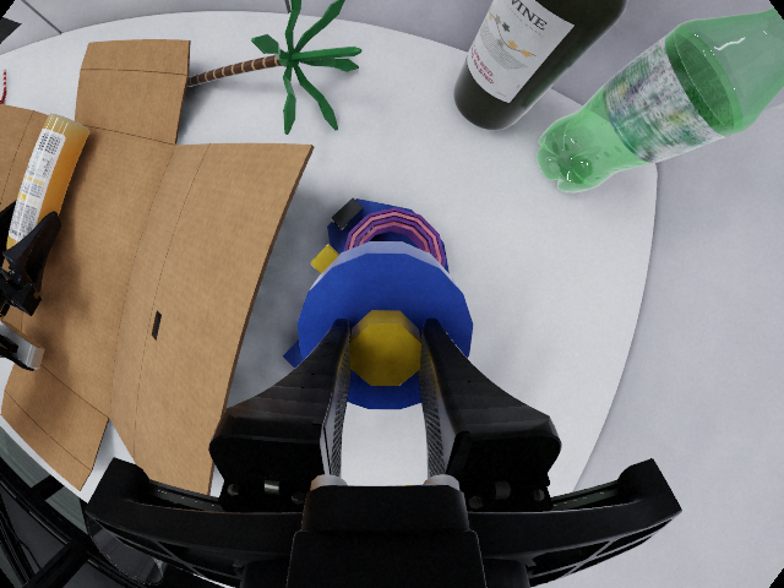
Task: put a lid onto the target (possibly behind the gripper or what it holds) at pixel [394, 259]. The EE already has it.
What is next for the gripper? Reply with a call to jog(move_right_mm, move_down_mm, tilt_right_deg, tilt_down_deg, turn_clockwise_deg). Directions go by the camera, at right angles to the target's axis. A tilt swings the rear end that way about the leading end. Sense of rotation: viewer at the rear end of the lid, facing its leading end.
jog(7.8, -29.3, 3, -17, 0)
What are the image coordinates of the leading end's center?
(385, 315)
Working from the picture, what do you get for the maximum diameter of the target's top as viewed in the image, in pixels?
105
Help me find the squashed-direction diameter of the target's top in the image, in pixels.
102
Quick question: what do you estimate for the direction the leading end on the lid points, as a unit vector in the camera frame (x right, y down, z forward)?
[-0.02, -0.32, 0.95]
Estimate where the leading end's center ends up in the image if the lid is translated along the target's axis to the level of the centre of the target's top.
(381, 308)
